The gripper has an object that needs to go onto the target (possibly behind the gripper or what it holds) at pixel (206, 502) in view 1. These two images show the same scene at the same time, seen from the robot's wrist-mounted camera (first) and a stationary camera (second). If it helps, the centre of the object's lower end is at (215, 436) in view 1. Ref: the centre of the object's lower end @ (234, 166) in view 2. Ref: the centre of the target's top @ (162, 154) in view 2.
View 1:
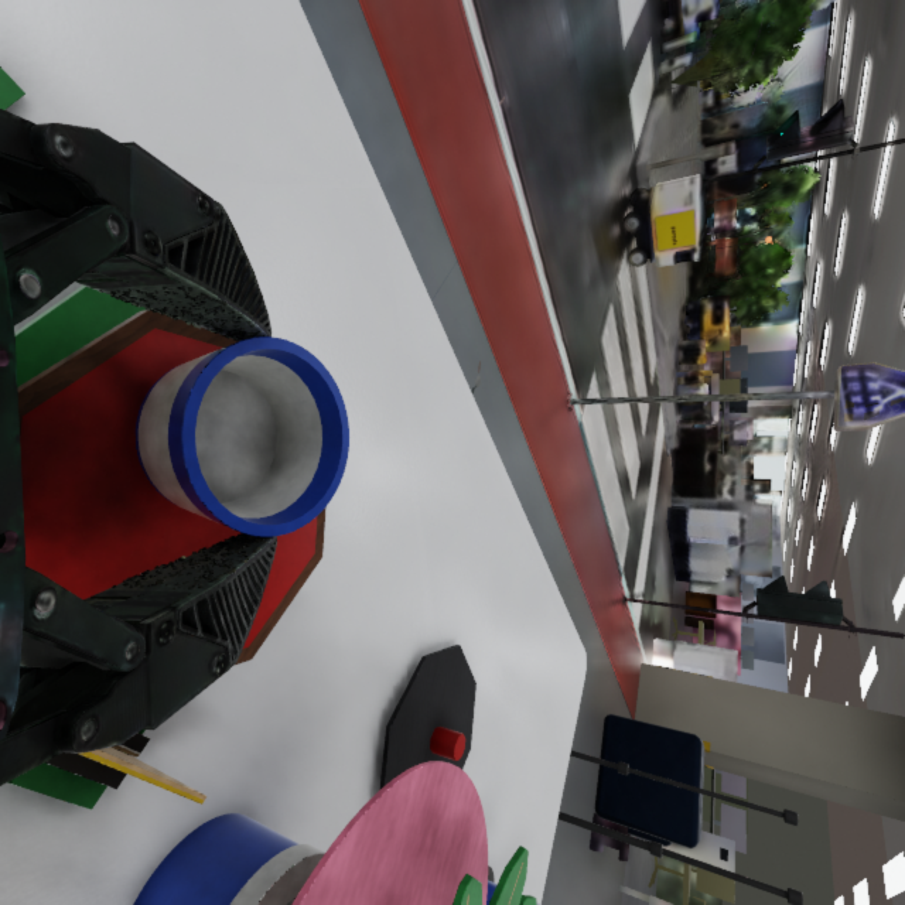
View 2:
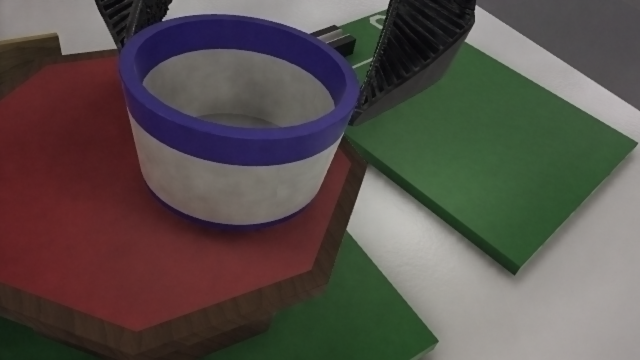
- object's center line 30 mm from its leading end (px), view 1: (264, 437)
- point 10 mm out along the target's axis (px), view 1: (223, 504)
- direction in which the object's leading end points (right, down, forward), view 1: [-0.83, -0.02, 0.55]
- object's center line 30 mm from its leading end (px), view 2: (241, 90)
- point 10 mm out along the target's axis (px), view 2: (161, 132)
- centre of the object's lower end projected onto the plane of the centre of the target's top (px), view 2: (233, 175)
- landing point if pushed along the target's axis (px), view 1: (208, 436)
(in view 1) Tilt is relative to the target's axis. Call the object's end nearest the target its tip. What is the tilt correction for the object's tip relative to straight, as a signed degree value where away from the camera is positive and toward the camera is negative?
-4°
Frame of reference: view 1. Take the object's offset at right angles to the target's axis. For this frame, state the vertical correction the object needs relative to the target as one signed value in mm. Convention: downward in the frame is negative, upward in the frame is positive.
-25.7 mm
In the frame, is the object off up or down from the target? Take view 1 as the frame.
up
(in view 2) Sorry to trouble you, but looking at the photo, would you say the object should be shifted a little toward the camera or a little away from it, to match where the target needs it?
away
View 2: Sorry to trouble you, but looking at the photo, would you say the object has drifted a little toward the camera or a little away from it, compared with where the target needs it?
toward
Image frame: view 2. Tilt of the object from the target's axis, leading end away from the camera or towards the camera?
towards
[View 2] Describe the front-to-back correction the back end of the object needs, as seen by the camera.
Leaning toward the camera
